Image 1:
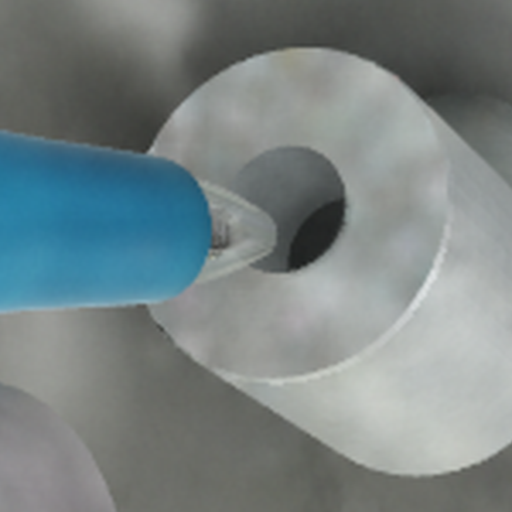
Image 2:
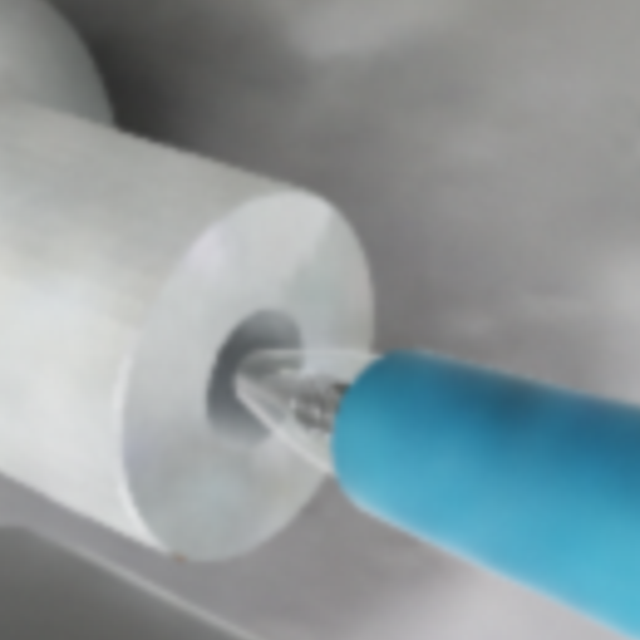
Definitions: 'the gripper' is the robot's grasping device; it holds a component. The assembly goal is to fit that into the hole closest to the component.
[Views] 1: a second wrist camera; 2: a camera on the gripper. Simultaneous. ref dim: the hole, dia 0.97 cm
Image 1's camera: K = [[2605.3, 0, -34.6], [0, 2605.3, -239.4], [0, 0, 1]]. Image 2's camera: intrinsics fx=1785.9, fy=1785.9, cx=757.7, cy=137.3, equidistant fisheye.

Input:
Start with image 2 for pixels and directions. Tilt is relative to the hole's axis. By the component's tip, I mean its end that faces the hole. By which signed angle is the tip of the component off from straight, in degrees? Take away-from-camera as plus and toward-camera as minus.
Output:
+16.8°
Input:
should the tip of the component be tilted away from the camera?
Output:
no
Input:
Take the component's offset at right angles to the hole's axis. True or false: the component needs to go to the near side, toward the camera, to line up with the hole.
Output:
False
